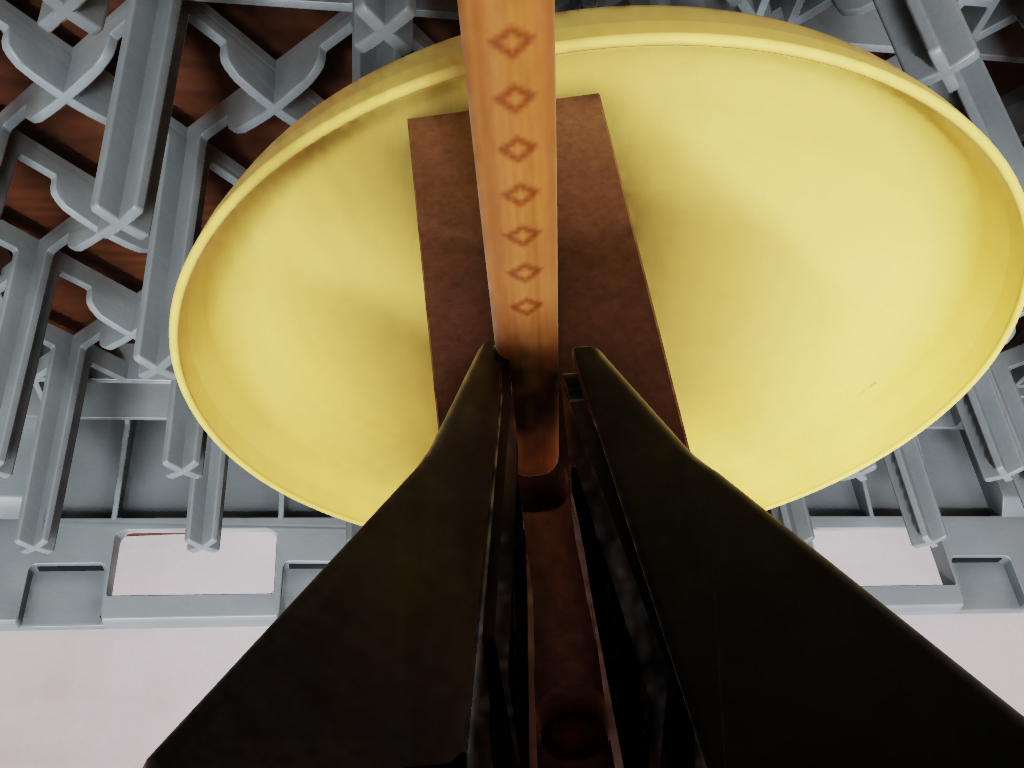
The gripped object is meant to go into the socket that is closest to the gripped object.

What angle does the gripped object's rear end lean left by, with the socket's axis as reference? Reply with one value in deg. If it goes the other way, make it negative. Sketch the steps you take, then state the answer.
Leading end at (533, 457)
50 mm back along its center line: (519, 216)
If it were straight, that would be at (511, 217)
The difference has a component of 8.0 px right
At about 10.02 px/mm, that's 8.0 / 10.02 = 0.8 mm
Its rear end leans asin(0.8 / 50) = 1° that way, so its leading end points left
Final answer: -1
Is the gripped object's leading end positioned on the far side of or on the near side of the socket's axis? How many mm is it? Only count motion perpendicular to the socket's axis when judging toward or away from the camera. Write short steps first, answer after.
Leading end at (533, 457), socket at (536, 483)
Gap along the axis ≈ 3.1 mm
Pushed straight in, it lands at (534, 467)
Its miss has a component of 15.4 px to the far side
Scale that way ≈ 6.23 px/mm
Offset = 15.4 / 6.23 = 2.5 mm
Final answer: Far side, 2.5 mm
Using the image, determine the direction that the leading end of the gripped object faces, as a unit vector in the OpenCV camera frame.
[0.05, 0.54, 0.84]
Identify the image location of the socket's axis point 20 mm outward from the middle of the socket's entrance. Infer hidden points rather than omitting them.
(530, 410)
